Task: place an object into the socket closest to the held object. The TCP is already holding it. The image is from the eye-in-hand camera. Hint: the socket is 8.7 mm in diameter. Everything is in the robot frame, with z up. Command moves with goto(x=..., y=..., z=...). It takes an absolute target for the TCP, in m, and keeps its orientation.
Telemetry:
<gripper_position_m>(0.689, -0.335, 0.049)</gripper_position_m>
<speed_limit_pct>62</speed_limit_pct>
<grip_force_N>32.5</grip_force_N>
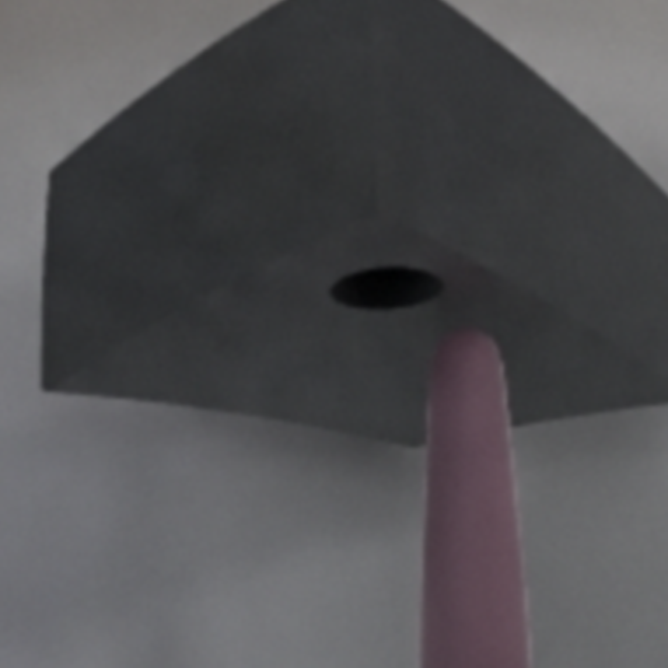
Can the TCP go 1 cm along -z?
goto(x=0.689, y=-0.335, z=0.039)

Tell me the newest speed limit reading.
62%
